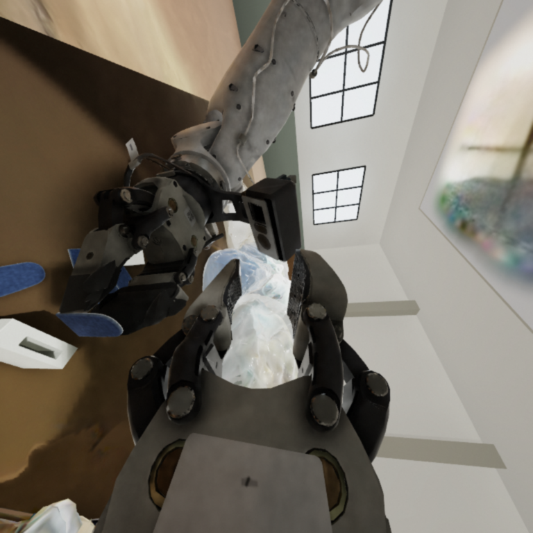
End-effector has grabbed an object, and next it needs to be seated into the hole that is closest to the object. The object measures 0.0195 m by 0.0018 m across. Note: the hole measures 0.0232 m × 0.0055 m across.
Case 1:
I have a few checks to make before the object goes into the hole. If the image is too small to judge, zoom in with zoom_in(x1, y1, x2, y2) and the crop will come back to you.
zoom_in(0, 240, 170, 410)
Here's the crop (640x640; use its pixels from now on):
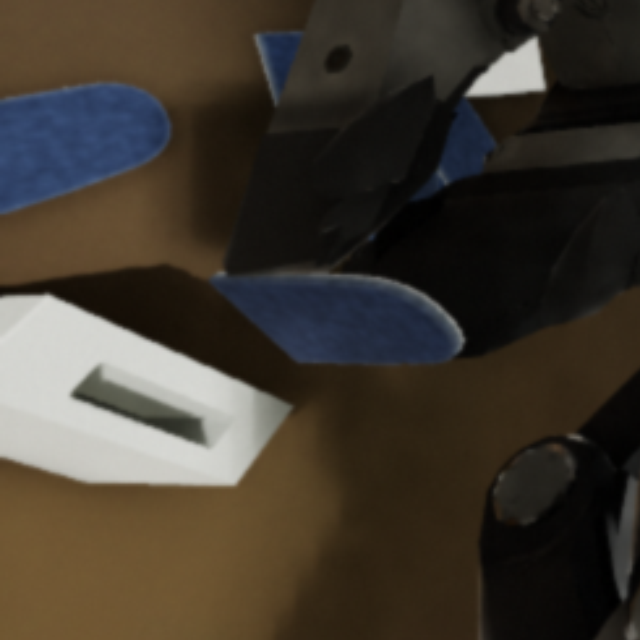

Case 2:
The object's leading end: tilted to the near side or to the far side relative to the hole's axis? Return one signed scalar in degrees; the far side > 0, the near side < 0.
1

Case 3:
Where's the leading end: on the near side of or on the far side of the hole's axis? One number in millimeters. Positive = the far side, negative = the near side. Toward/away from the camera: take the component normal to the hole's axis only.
-7.4

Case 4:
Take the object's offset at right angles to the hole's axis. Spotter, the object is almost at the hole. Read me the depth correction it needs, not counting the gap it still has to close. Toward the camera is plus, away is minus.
-7.4 mm

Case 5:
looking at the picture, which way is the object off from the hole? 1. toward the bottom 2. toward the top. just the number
2

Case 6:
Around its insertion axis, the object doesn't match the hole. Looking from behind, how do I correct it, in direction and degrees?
Counter-clockwise by 12°

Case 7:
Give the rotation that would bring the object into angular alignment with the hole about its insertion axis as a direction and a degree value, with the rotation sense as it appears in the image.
anticlockwise 12 deg

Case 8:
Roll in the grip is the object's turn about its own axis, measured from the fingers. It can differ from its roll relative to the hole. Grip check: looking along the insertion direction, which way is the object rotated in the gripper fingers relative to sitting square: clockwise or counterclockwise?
Clockwise

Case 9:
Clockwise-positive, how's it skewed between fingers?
+12°

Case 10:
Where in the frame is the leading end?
(258, 318)

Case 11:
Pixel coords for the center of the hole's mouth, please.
(159, 407)

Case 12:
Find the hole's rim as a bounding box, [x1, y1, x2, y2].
[67, 360, 236, 449]

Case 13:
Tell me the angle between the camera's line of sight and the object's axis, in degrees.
32

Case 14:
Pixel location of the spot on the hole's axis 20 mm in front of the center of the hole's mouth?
(252, 407)

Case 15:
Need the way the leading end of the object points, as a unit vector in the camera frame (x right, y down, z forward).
[-0.97, 0.05, 0.22]

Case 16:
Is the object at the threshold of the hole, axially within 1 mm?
No

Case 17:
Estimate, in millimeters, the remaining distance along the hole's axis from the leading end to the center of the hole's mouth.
26.7 mm

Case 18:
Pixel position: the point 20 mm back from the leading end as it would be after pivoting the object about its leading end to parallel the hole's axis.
(362, 315)

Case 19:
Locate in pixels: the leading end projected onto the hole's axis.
(285, 407)

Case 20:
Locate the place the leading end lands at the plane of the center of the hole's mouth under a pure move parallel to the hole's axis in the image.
(130, 323)

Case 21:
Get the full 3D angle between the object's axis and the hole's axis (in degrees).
3
